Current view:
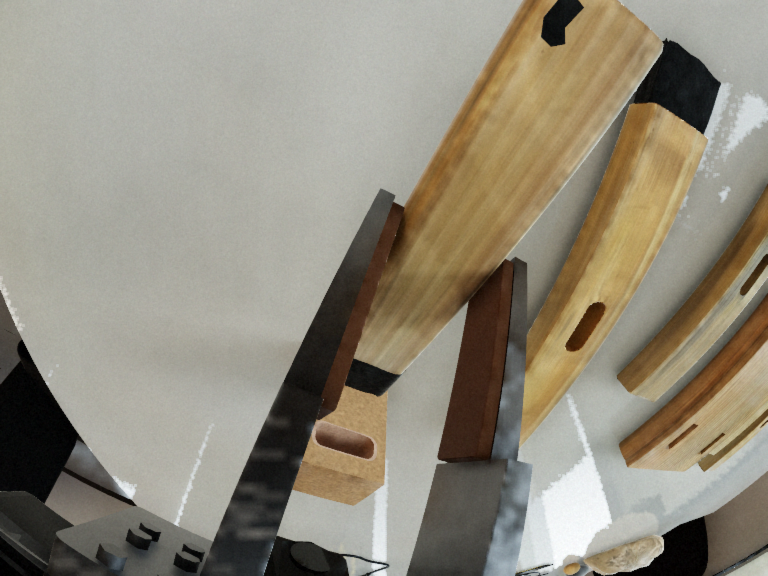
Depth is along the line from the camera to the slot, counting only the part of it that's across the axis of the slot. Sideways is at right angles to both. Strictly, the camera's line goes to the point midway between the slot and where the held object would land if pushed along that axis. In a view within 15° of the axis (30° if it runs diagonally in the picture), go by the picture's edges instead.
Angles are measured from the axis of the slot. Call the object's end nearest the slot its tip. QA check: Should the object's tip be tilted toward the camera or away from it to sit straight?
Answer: The tip should be tilted 11.5° toward the camera.
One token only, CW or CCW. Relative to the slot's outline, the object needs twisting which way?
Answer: CCW
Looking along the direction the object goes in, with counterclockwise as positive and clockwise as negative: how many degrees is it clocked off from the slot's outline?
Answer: -3.2°
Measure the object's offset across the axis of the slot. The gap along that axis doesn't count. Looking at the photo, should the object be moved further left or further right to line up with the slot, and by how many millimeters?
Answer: Further right, 14.3 mm
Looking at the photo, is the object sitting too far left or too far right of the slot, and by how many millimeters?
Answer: Too far left, 14.3 mm
